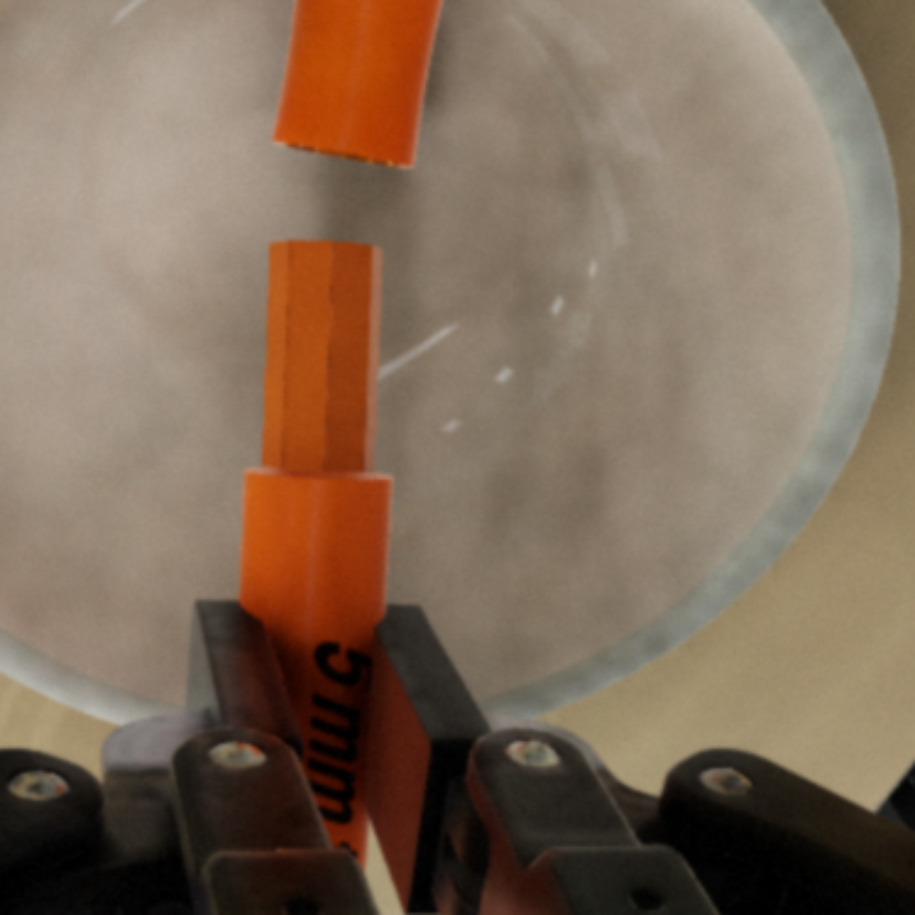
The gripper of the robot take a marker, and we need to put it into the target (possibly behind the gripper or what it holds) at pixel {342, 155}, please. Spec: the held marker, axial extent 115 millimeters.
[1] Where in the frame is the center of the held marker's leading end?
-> (326,246)
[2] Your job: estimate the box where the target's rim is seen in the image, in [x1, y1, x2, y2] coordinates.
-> [282, 143, 402, 166]
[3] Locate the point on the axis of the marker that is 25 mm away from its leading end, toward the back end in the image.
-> (318,456)
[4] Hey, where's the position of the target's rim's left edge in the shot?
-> (281,144)
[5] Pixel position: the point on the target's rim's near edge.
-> (342,152)
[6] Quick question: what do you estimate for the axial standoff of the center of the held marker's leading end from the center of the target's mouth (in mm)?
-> 11.2
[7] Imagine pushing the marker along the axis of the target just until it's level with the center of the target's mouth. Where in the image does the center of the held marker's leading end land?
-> (342,153)
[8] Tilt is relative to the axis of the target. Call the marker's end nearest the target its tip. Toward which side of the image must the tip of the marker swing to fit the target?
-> Right
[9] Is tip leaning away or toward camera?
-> away
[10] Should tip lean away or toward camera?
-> toward
